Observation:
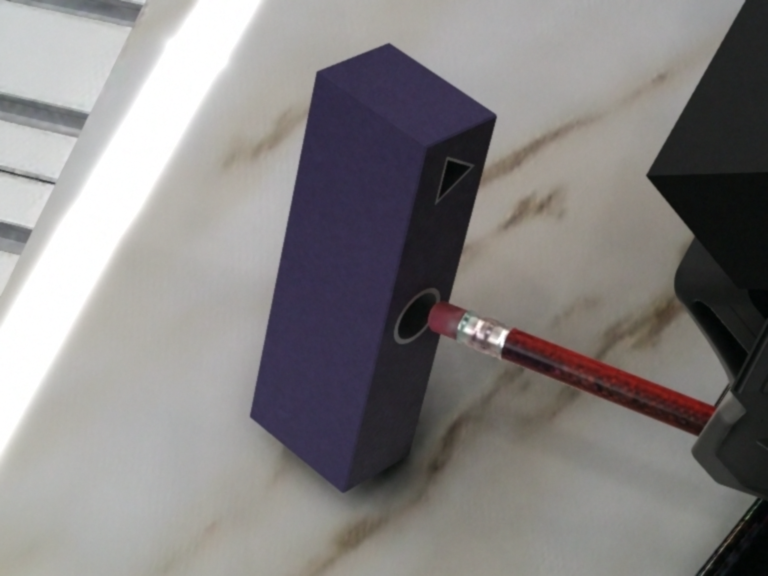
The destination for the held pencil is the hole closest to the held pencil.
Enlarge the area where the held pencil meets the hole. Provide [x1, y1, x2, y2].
[340, 190, 560, 410]
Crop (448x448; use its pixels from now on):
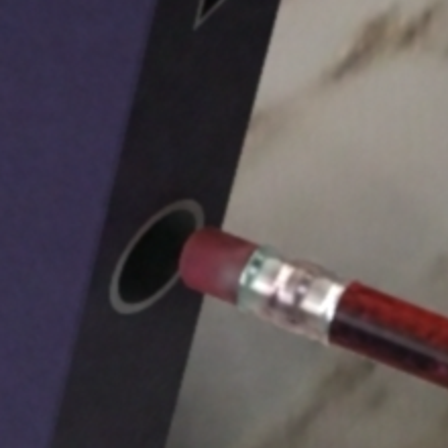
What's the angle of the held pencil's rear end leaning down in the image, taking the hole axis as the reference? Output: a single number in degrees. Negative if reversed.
-14
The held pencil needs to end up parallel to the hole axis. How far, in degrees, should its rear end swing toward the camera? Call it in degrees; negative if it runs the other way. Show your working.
If it were straight, the held pencil would be seen about 64° from end-on
It's seen about 69° from end-on
Its rear end leans 69 - 64 = 5° away from the camera, so its leading end points toward the camera
Final answer: 5
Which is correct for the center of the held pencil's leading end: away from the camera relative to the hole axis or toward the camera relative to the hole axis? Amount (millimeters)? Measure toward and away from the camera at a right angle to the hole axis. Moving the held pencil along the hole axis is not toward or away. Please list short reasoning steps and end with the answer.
Leading end at (191, 253), hole at (157, 256)
Gap along the axis ≈ 3.8 mm
Pushed straight in, it lands at (167, 235)
Its miss has a component of 5.0 px toward the camera
Scale that way ≈ 4.0 px/mm
Offset = 5.0 / 4.0 = 1.2 mm
Final answer: Toward, 1.2 mm
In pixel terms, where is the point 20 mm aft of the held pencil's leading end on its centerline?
(349, 315)
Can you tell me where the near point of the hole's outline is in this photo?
(136, 241)
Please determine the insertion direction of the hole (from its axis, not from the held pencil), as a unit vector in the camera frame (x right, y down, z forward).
[-0.71, -0.53, 0.47]
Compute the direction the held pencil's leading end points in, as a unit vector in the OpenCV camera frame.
[-0.86, -0.34, 0.38]
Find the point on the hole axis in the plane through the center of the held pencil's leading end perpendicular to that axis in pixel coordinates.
(181, 274)
